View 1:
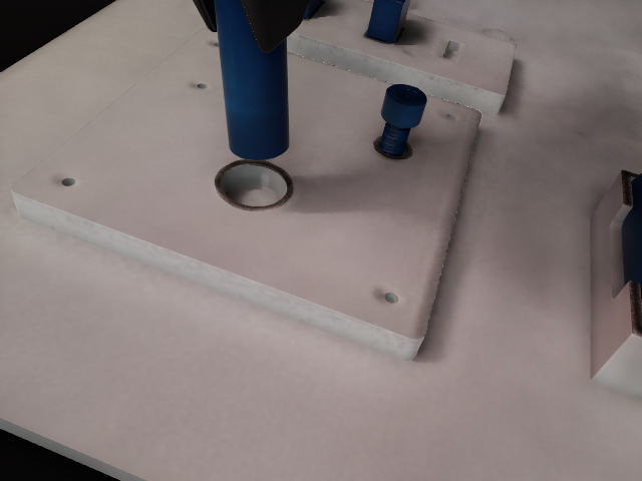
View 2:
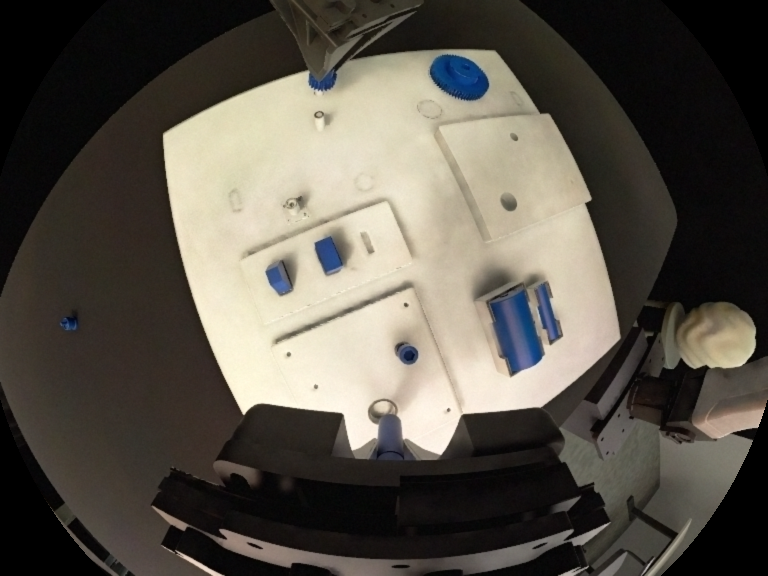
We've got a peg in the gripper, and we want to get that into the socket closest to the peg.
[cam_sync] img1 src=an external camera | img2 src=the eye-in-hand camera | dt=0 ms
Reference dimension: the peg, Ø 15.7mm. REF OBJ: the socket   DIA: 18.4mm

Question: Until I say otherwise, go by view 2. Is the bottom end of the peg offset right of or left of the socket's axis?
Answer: right
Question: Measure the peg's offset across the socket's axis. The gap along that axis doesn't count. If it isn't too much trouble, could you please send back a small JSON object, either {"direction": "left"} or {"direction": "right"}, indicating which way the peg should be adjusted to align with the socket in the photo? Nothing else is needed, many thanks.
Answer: {"direction": "left"}
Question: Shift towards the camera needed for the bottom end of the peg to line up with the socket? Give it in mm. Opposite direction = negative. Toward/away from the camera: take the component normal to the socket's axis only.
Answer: 3
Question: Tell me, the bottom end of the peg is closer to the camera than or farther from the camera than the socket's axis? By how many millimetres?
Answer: farther, 3 mm
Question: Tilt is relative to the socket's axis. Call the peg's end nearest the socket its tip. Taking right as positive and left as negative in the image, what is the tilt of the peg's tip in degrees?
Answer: 10°
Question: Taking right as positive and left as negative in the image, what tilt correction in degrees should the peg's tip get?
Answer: -10°
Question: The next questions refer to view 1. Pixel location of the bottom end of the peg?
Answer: (259, 145)
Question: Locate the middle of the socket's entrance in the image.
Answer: (254, 184)
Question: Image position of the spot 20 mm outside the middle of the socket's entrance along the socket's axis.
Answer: (260, 125)
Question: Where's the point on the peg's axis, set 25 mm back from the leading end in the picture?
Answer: (253, 51)
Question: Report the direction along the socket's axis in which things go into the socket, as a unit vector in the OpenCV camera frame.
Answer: [-0.15, 0.69, 0.71]
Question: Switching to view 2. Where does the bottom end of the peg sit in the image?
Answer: (390, 423)
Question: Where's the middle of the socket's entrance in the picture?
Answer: (383, 412)
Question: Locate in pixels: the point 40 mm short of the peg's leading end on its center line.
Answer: (390, 454)
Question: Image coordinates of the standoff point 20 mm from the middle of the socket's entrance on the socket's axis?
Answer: (387, 423)
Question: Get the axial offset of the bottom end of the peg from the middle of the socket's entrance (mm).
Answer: 16 mm
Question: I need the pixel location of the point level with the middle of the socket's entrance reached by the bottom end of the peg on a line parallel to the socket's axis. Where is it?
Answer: (386, 414)
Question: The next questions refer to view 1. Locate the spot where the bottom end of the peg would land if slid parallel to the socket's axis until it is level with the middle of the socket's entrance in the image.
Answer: (255, 191)
